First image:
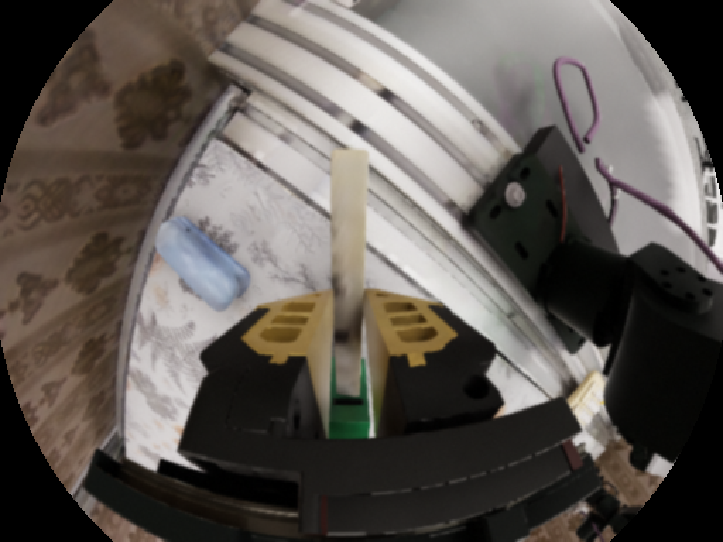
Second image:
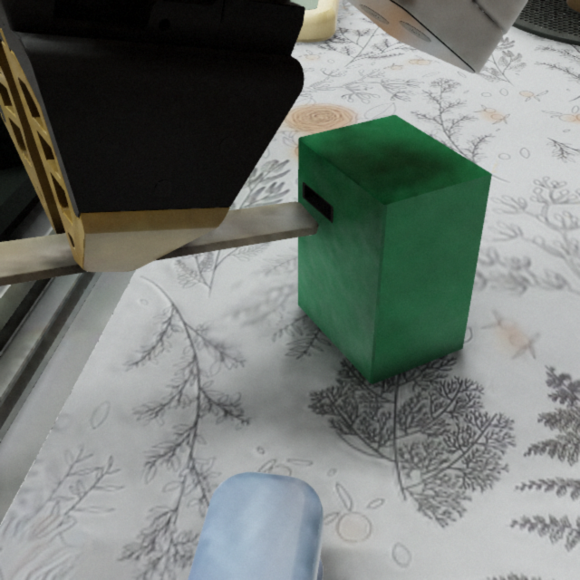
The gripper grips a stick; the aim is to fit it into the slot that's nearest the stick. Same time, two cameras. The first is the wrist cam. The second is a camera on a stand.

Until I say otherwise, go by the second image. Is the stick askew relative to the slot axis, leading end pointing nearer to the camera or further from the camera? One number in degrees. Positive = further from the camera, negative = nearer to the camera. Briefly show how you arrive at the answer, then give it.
If it were straight, the stick would be seen about 64° from end-on
It's seen about 59° from end-on
Its rear end leans 64 - 59 = 5° nearer to the camera, so its leading end points further from the camera
Answer: 5
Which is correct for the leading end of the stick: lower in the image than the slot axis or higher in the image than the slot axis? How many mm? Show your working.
Leading end at (309, 216), slot at (317, 202)
Gap along the axis ≈ 2.8 mm
Pushed straight in, it lands at (317, 214)
Its miss has a component of 12.1 px toward the bottom of the picture
Scale that way ≈ 3.31 px/mm
Offset = 12.1 / 3.31 = 3.7 mm
Answer: 3.7 mm lower
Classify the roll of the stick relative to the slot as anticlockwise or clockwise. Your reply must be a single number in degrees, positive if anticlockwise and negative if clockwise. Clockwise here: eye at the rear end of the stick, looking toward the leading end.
-9
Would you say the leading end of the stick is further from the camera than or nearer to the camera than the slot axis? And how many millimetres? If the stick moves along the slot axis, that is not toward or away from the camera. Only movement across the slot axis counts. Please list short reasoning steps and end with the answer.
The second image: leading end at (309, 216), slot at (317, 202)
The first image: leading end at (348, 393), slot at (348, 402)
Let g be the gap along the axis, d the offset away from the second image's camera, and s the offset downward in the second image
s ≈ 3.6 mm
In the second image it looks 3.6 mm out along the axis: 0.89 g + 0.45 d = 3.6
In the first image it looks 0.0 mm across the axis (right is positive): 0.83 d - 0.56 s = 0.0
Solving: g = 2.8 mm, d = 2.4 mm
Answer: 2.4 mm further
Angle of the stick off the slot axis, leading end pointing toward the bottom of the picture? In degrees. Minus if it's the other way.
6
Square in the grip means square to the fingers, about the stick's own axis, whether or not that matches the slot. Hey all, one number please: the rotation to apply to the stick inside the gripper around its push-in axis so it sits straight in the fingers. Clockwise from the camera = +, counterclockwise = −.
-10°
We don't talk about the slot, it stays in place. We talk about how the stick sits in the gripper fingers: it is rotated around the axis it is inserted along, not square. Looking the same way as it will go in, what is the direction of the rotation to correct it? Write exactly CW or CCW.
CCW
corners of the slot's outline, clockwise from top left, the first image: (335, 399), (361, 399), (361, 405), (334, 404)
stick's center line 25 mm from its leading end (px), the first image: (348, 366)
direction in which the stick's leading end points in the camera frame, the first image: [-0.03, 0.91, 0.42]
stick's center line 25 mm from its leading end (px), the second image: (235, 228)
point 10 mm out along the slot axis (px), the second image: (288, 210)
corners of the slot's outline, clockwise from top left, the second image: (304, 184), (331, 206), (330, 220), (304, 197)
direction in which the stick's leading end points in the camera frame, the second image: [0.86, -0.17, 0.48]
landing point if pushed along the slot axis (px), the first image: (348, 397)
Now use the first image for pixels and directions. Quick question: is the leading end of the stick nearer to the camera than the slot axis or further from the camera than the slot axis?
further
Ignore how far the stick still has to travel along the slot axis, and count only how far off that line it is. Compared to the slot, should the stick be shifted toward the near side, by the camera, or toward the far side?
Toward the near side, 4.4 mm.
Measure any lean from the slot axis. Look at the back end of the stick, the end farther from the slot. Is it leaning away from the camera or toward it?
Toward it
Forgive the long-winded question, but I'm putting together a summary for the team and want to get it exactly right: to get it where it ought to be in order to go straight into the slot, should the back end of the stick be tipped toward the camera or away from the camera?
Away
